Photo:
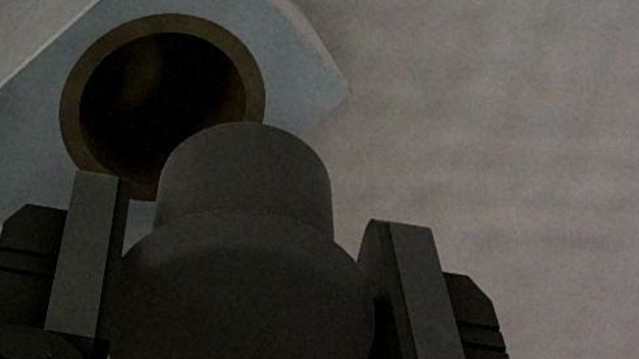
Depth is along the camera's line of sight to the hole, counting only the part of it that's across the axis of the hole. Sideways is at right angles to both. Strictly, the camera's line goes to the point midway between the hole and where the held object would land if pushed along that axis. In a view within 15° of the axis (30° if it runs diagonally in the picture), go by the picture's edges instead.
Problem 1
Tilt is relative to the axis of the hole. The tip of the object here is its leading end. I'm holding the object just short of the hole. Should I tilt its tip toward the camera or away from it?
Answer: Away from the camera.
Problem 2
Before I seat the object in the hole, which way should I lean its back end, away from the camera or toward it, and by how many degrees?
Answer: Toward the camera, by 6 degrees.
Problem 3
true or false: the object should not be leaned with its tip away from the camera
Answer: false
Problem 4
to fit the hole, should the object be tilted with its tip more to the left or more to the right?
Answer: left
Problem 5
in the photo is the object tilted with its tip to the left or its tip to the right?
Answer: right
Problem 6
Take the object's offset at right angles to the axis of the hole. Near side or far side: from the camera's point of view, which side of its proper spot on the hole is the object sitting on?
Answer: Far side
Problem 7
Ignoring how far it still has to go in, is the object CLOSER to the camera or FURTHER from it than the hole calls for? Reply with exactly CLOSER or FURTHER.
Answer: FURTHER
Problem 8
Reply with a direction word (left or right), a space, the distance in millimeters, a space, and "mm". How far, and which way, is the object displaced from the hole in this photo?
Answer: right 6.2 mm
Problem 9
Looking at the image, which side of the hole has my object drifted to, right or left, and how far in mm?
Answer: Right, 6.2 mm
